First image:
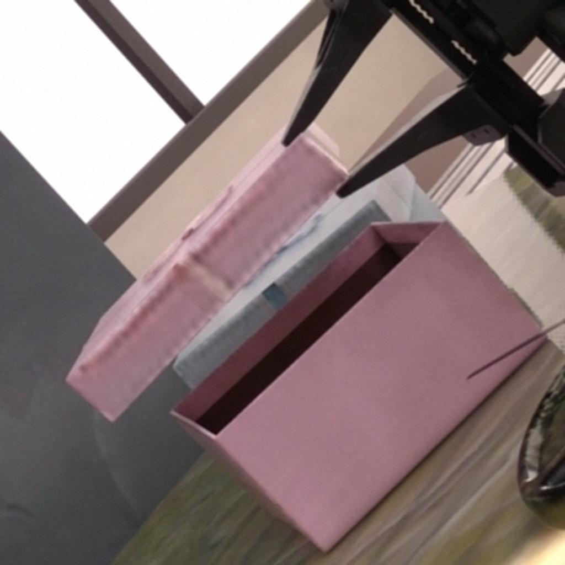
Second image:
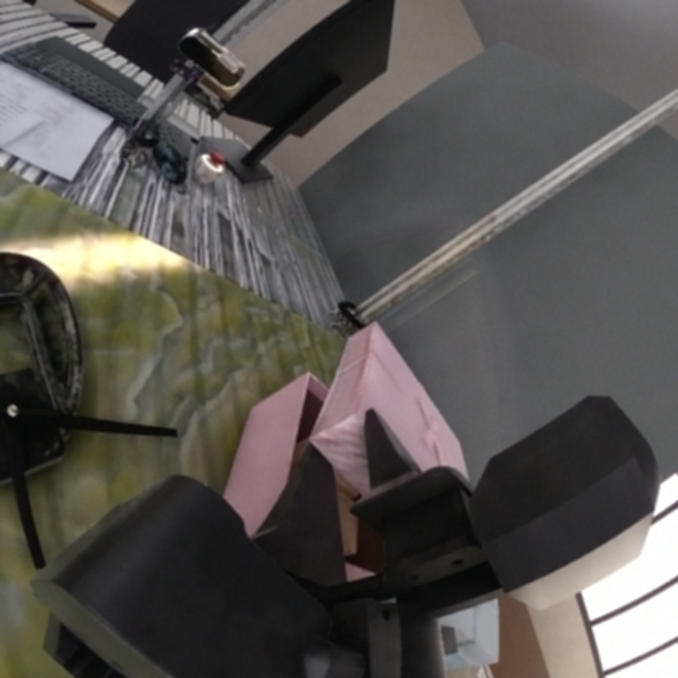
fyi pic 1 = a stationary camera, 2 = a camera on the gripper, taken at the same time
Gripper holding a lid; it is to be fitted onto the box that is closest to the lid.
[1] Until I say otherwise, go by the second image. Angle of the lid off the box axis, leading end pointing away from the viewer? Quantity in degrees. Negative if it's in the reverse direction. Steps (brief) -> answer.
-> If it were straight, the lid would be seen about 66° from end-on
It's seen about 71° from end-on
Its tail end leans 71 - 66 = 5° away from the viewer, so its leading end points toward the viewer
So: -5

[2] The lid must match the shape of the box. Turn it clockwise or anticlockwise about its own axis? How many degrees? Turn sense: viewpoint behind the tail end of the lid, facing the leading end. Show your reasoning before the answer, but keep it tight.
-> Across its leading end, its midline runs from [334, 373] to [443, 508]
Matched to the box, that would run from [331, 387] to [440, 492]
So it's rolled about 14° clockwise
So: 14° anticlockwise

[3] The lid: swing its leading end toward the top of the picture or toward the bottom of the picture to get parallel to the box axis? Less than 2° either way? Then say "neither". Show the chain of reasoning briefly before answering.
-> Leading end at [396, 451]
30 mm back along its center line: [431, 432]
If it were straight, that would be at [431, 433]
The difference has a component of 0.9 px toward the top of the picture
At about 1.38 px/mm, that's 0.9 / 1.38 = 0.7 mm
Its tail end leans asin(0.7 / 30) = 1° that way, so its leading end points toward the bottom of the picture
So: neither
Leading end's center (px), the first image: [235, 274]
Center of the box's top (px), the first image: [298, 322]
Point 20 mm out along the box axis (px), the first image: [271, 292]
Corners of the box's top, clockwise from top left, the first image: [168, 412], [372, 220], [446, 219], [211, 441]
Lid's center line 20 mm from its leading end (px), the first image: [205, 246]
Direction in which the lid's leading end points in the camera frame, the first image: [0.72, 0.68, 0.10]
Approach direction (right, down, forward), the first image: [0.66, 0.73, 0.15]
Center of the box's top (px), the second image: [361, 483]
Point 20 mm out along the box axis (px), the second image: [381, 474]
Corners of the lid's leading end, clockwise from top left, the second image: [348, 337], [435, 454], [451, 584], [308, 439]
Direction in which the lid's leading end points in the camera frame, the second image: [-0.79, 0.53, 0.30]
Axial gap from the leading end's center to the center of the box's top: 39.4 mm
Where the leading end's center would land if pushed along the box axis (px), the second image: [354, 470]
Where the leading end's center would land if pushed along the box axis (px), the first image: [289, 334]
